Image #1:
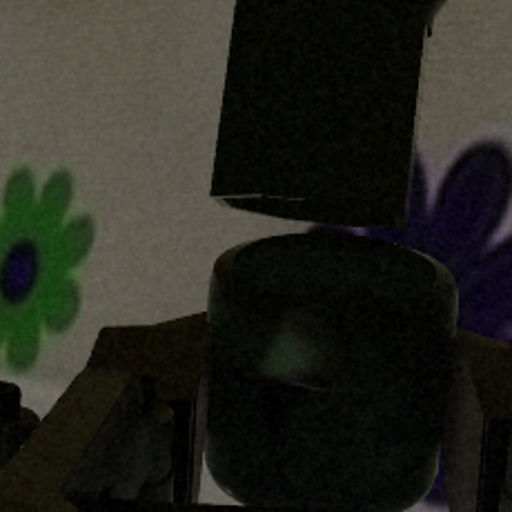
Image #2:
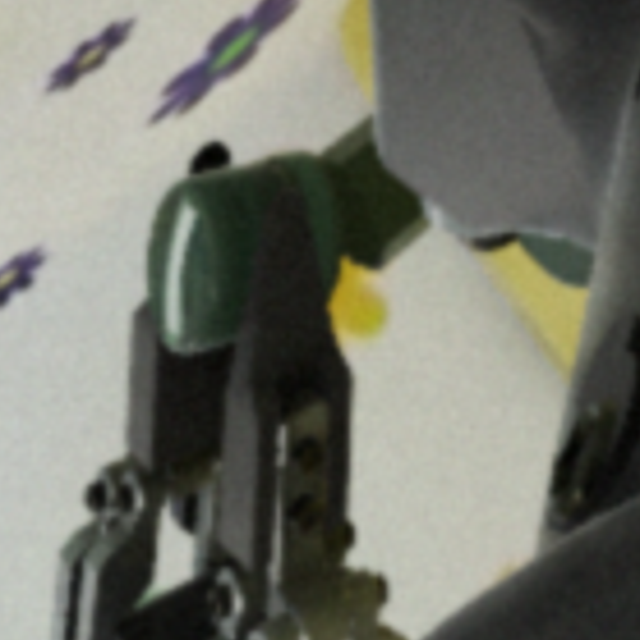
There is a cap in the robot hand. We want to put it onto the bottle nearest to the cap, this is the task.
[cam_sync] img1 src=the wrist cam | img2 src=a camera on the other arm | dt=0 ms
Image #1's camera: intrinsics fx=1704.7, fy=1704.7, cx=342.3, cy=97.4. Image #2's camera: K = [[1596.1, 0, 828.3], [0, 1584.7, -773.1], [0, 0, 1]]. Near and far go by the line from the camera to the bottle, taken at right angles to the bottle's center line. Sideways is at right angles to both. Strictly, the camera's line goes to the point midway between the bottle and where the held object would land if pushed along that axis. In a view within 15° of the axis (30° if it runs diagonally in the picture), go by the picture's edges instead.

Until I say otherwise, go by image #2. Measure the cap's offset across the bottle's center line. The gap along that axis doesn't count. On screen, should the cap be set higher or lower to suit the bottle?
lower
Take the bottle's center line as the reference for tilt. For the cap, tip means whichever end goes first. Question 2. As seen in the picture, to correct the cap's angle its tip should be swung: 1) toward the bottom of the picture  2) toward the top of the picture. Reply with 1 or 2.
2
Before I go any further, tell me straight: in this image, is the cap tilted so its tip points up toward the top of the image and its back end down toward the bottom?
No
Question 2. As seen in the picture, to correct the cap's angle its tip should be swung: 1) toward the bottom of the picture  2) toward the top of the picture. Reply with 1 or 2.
2
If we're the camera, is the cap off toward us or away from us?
away from us
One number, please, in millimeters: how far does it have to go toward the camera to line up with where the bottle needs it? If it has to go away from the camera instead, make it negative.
+3.6 mm
